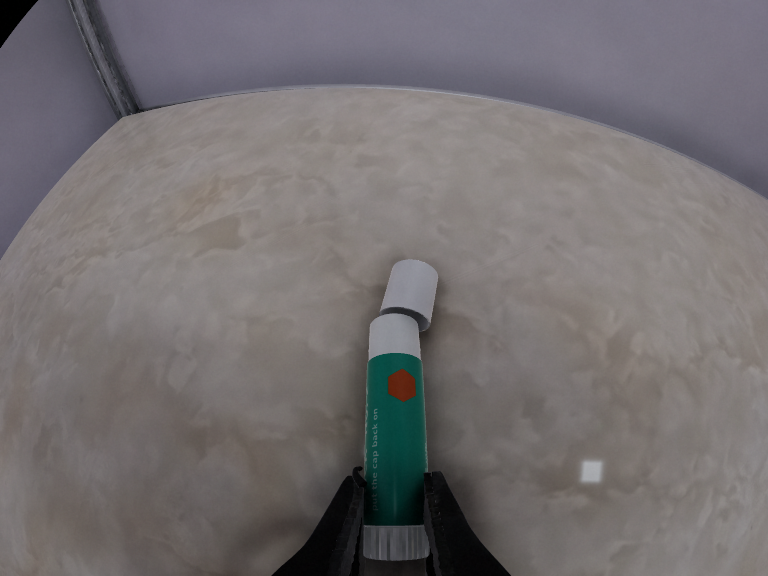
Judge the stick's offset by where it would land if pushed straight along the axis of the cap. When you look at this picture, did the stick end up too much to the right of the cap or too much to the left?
left

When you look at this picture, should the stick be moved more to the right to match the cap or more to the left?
right

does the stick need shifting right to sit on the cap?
yes

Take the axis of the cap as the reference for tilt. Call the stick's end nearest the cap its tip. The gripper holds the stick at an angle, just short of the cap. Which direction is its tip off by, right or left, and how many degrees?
Left, 13 degrees

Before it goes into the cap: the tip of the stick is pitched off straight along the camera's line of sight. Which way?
Away from the lens

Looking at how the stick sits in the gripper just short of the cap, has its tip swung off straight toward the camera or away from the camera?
Its tip has swung 8° away from the camera.

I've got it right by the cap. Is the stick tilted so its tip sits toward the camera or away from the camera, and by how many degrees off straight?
Tip away from the camera, 8°
